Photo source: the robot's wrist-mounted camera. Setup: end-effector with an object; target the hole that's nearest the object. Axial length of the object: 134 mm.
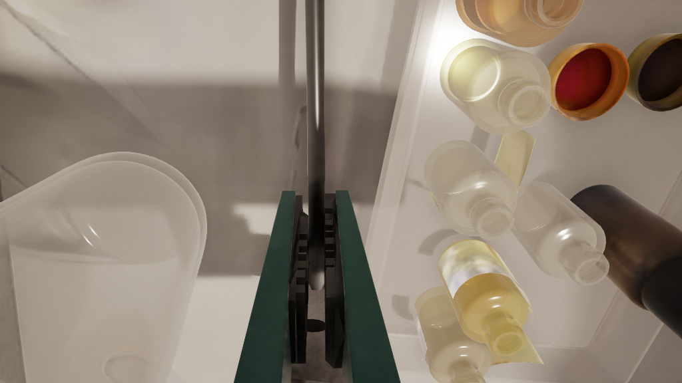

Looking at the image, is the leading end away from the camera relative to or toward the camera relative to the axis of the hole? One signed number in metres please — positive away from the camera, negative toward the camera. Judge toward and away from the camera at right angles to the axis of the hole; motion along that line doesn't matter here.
+0.0077
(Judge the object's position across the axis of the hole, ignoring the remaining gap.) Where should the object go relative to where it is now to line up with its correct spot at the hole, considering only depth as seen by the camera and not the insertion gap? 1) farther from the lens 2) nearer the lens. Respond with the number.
2
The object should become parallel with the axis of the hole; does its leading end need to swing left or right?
Left
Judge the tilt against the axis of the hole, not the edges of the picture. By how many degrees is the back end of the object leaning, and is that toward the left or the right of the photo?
9°, toward the left.
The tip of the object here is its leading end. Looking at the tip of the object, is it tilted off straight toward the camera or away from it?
Toward
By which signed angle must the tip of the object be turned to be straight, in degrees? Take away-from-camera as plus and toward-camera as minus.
+8°
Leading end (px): (317, 289)
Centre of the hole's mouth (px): (312, 325)
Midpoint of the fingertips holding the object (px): (315, 225)
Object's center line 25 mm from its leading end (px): (316, 221)
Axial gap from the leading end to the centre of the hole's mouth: 0.0090 m
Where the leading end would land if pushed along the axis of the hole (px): (313, 310)
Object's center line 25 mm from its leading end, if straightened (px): (328, 226)
